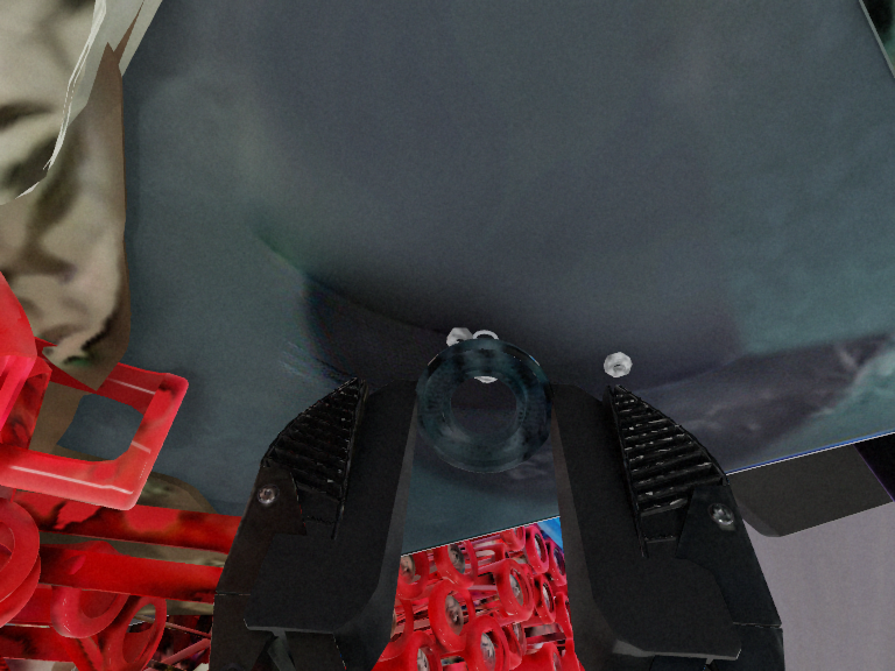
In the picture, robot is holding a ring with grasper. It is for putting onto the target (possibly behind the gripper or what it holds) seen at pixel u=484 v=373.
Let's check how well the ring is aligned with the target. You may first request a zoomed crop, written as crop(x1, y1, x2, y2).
crop(370, 320, 560, 510)
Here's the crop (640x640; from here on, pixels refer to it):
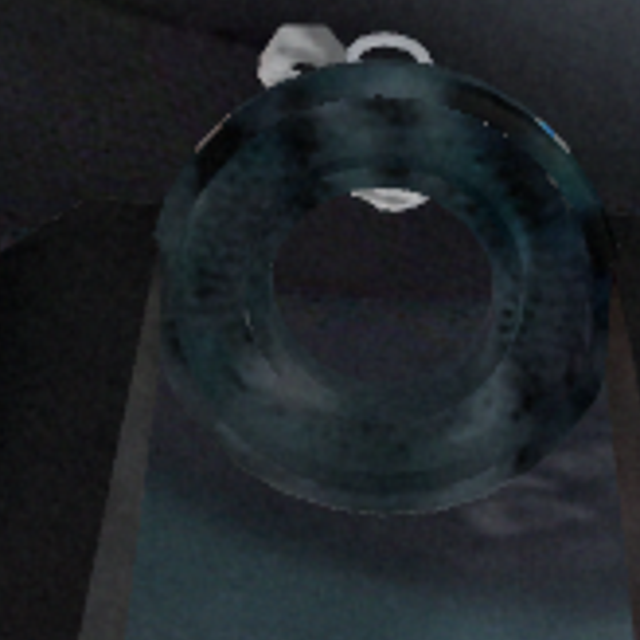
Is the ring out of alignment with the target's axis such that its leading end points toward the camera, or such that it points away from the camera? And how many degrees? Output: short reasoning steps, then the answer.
If it were straight, the ring would be seen about 47° from end-on
It's seen about 21° from end-on
Its back end leans 47 - 21 = 26° toward the camera, so its leading end points away from the camera
Answer: Away, 26°
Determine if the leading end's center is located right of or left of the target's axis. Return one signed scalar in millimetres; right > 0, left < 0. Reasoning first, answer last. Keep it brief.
Leading end at [382, 279], target at [386, 179]
Gap along the axis ≈ 15.1 mm
Pushed straight on, it lands at [383, 177]
Its miss has a component of 3.8 px left
Scale that way ≈ 9.01 px/mm
Offset = 3.8 / 9.01 = 0.4 mm
Answer: -0.4
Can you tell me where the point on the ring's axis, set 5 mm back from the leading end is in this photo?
[381, 297]
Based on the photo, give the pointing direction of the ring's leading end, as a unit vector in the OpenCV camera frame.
[0.09, -0.23, 0.97]
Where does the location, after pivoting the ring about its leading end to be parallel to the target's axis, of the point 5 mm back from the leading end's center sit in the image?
[381, 315]
